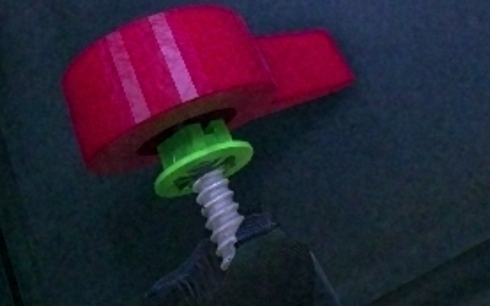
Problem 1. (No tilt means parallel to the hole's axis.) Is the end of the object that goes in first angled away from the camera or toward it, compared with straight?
away
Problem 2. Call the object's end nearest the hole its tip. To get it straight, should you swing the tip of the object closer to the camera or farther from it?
closer
